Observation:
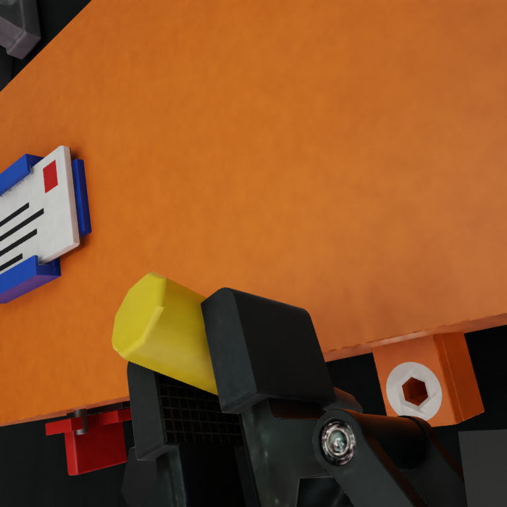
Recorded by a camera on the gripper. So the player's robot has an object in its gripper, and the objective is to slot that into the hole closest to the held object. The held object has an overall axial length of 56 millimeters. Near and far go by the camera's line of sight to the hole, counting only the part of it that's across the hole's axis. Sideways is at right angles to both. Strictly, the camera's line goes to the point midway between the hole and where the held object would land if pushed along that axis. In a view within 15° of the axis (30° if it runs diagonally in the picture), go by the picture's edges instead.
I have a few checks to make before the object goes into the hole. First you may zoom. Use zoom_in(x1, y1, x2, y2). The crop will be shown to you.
zoom_in(310, 310, 470, 470)
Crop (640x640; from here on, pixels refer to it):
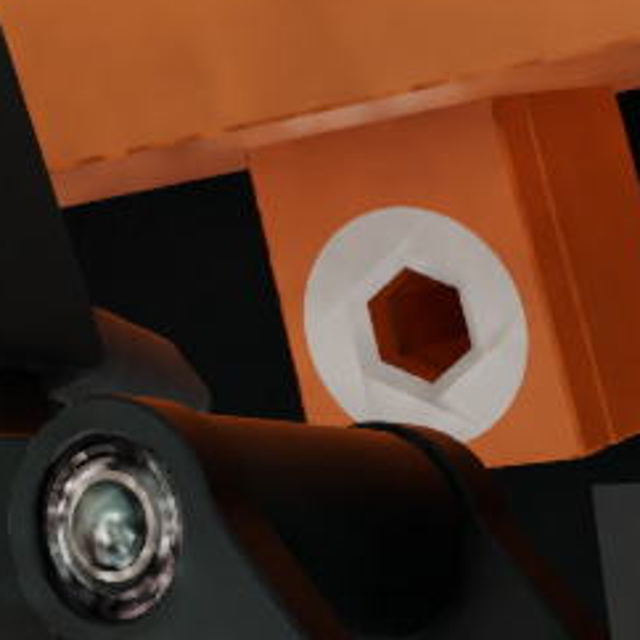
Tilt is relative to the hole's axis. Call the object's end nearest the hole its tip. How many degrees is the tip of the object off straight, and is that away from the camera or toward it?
3°, toward the camera
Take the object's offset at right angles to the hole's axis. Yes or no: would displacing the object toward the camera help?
No
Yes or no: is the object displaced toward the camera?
Yes
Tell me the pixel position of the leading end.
[195, 406]
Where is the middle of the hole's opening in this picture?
[412, 327]
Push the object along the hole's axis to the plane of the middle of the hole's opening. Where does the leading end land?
[440, 334]
